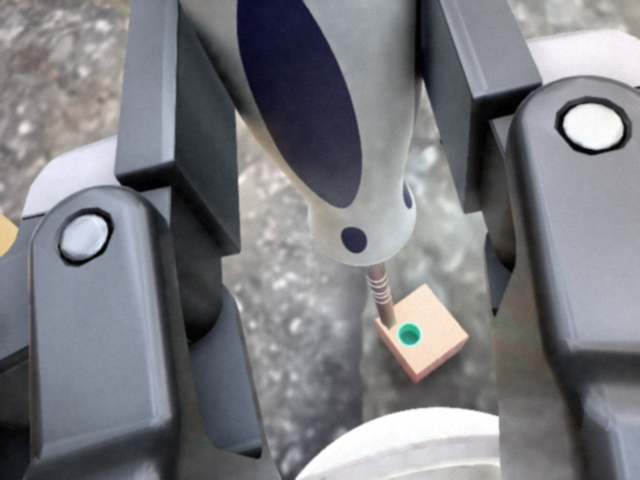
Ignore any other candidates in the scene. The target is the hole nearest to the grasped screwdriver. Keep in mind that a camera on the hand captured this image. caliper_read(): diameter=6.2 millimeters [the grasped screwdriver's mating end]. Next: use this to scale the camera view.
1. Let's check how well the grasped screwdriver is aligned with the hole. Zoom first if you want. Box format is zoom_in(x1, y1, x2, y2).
zoom_in(350, 280, 450, 380)
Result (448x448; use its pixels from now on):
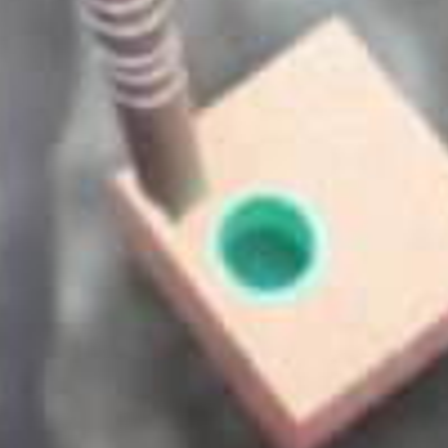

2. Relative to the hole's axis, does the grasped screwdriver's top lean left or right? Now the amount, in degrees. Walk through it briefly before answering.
Lower end at (180,213)
50 mm back along its center line: (137,43)
If it were straight, that would be at (165,88)
The difference has a component of 25.3 px left
At about 13.05 px/mm, that's 25.3 / 13.05 = 1.9 mm
Its top leans asin(1.9 / 50) = 2° that way, so its lower end points right
So: Left, 2°

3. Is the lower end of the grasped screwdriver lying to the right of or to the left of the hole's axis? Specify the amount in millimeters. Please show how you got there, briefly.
Lower end at (180,213), hole at (266,243)
Gap along the axis ≈ 18.6 mm
Pushed straight in, it lands at (185,247)
Its miss has a component of 81.4 px left
Scale that way ≈ 9.78 px/mm
Offset = 81.4 / 9.78 = 8.3 mm
So: Left, 8.3 mm

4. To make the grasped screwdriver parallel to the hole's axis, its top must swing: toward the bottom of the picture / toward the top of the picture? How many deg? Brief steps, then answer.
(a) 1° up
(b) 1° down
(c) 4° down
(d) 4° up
Lower end at (180,213)
50 mm back along its center line: (137,43)
If it were straight, that would be at (165,88)
The difference has a component of 46.4 px toward the top of the picture
At about 12.63 px/mm, that's 46.4 / 12.63 = 3.7 mm
Its top leans asin(3.7 / 50) = 4° that way, so its lower end points toward the bottom of the picture
So: c
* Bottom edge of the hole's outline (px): (269,292)
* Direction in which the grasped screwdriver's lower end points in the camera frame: [0.18, 0.41, 0.89]
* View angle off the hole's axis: 10°
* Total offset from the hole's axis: 8.3 mm
